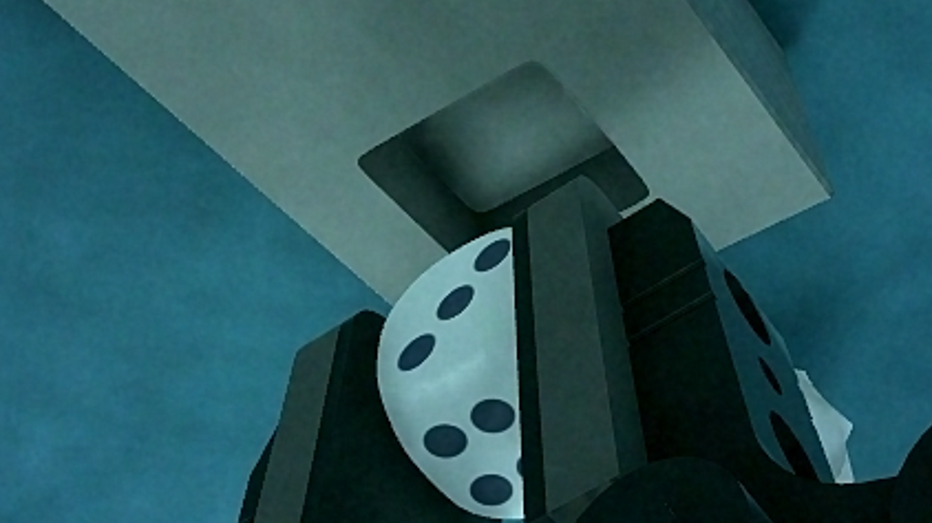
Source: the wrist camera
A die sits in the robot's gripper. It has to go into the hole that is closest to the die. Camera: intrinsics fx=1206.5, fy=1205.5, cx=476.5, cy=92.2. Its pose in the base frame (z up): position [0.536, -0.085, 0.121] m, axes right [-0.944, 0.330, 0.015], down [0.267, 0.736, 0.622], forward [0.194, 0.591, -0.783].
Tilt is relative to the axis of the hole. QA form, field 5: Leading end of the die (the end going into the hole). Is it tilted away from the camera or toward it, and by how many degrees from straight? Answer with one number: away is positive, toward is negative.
12°
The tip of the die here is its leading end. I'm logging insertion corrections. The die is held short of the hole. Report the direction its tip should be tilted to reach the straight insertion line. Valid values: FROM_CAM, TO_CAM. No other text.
TO_CAM
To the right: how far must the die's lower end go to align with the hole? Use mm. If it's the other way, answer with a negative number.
+0.2
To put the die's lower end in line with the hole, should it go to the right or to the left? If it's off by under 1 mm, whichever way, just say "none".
none
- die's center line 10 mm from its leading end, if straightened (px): [514, 394]
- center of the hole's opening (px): [505, 177]
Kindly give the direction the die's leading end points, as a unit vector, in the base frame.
[0.07, 0.20, -0.98]
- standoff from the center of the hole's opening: 18.4 mm
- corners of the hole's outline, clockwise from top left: [350, 160], [537, 54], [657, 194], [479, 282]
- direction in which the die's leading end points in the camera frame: [-0.01, -0.44, 0.90]
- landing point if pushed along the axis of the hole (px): [503, 175]
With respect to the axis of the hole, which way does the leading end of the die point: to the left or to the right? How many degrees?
left, 1°
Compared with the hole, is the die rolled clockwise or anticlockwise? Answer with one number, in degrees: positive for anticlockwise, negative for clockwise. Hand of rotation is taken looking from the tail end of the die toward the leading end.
-1
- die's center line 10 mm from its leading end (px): [514, 377]
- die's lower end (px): [509, 307]
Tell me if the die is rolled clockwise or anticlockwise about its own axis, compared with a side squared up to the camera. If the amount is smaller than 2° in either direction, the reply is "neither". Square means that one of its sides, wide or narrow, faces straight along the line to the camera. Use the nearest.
anticlockwise
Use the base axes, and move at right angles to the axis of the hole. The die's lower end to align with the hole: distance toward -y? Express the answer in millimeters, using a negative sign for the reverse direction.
-0.4
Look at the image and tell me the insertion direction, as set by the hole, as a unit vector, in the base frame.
[0.00, 0.00, -1.00]
